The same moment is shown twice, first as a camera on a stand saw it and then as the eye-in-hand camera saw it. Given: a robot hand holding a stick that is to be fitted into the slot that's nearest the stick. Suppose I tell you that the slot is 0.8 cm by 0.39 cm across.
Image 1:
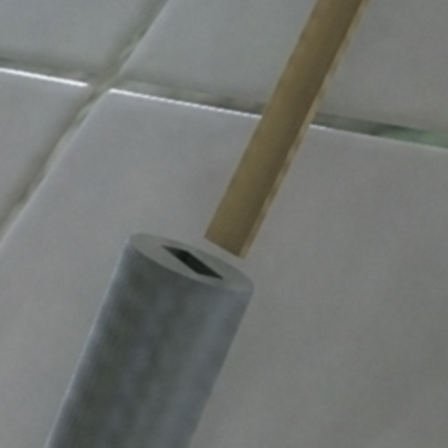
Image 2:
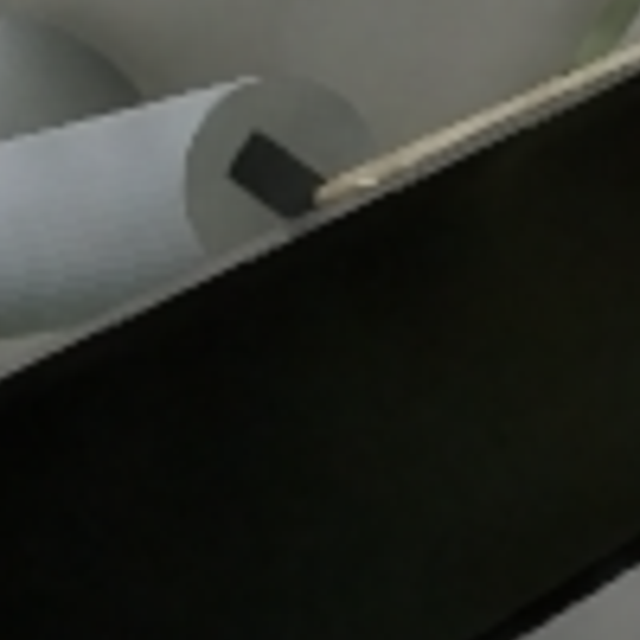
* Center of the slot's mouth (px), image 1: (192, 261)
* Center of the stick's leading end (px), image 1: (223, 248)
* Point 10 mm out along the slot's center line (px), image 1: (226, 178)
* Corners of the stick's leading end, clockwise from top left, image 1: (202, 236), (209, 239), (245, 259), (238, 257)
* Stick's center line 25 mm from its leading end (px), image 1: (326, 36)
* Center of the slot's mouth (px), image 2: (285, 184)
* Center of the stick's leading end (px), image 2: (353, 208)
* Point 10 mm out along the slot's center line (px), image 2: (354, 171)
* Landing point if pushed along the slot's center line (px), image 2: (330, 212)
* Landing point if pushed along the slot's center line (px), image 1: (212, 276)

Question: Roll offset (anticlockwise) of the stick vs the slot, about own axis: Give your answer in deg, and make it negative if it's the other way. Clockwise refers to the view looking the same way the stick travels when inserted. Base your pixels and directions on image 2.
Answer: 13.8

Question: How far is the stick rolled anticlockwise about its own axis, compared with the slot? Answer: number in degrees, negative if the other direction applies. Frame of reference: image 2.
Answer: 13.8

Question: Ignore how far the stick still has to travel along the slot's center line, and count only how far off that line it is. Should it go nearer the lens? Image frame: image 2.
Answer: Yes

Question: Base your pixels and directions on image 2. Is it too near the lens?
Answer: No

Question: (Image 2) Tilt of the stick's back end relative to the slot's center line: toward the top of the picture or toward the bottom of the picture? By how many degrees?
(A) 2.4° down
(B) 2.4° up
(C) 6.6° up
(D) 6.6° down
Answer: C

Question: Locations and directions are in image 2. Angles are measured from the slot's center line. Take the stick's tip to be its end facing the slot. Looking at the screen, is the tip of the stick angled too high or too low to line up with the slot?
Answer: Too low

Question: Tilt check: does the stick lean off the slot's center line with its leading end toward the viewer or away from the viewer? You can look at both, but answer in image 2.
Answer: Toward

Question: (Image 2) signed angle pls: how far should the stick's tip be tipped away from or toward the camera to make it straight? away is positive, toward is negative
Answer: +2.8°

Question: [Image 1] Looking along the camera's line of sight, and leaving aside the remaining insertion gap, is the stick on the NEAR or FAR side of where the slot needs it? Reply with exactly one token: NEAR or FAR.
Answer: NEAR

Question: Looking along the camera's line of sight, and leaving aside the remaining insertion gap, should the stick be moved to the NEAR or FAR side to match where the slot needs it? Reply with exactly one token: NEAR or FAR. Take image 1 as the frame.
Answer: FAR
